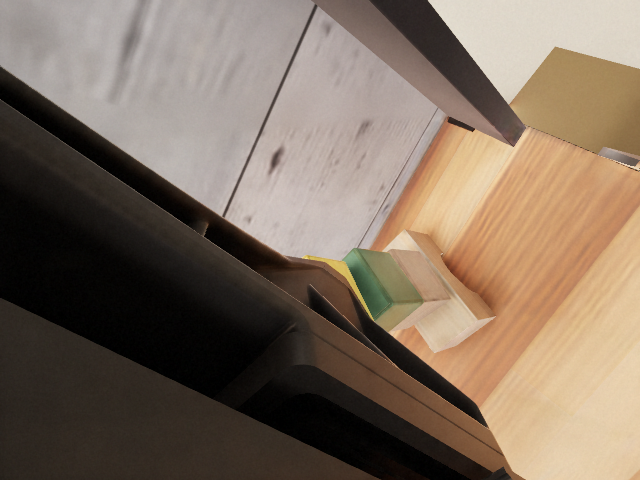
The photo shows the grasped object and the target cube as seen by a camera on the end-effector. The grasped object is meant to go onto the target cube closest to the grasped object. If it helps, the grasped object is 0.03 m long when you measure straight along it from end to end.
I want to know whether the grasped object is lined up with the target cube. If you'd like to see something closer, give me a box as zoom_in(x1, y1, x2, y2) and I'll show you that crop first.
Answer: zoom_in(260, 170, 490, 400)
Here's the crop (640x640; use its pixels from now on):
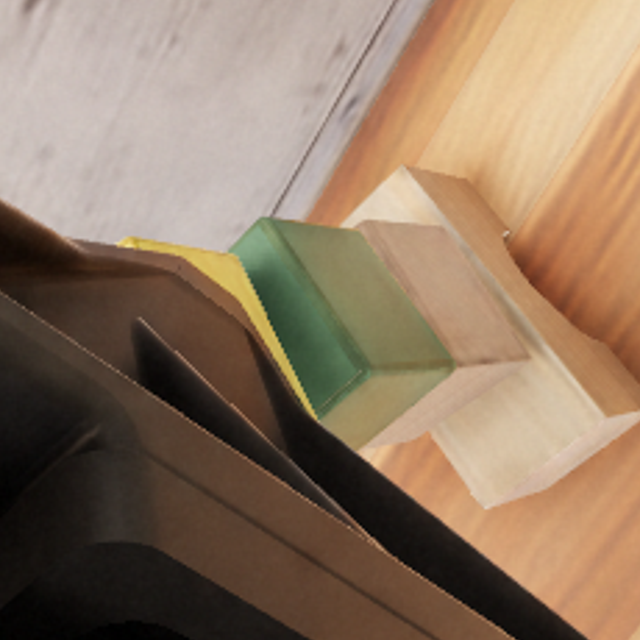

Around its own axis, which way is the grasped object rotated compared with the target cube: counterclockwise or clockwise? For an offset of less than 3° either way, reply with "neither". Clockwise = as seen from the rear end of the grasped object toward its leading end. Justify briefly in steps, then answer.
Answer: Across its leading end, its midline runs from (158, 298) to (243, 484)
Matched to the target cube, that would run from (146, 307) to (256, 476)
So it's rolled about 9° clockwise
Answer: clockwise

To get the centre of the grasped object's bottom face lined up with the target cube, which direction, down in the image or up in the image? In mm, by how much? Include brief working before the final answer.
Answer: Leading end at (199, 388), target cube at (250, 348)
Gap along the axis ≈ 10.0 mm
Pushed straight on, it lands at (241, 385)
Its miss has a component of 36.4 px down in the image
Scale that way ≈ 6.8 px/mm
Offset = 36.4 / 6.8 = 5.4 mm
Answer: up, 5.4 mm

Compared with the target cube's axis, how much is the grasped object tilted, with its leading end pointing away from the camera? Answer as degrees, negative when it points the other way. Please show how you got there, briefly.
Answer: If it were straight, the grasped object would be seen about 39° from end-on
It's seen about 27° from end-on
Its rear end leans 39 - 27 = 12° toward the camera, so its leading end points away from the camera
Answer: +12

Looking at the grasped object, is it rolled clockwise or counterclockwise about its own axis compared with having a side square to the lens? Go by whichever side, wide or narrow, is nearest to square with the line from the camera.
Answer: counterclockwise

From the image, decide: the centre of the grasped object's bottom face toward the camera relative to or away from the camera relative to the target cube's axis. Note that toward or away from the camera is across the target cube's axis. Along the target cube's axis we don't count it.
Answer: away

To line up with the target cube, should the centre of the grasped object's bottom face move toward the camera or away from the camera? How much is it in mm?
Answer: toward, 2.2 mm
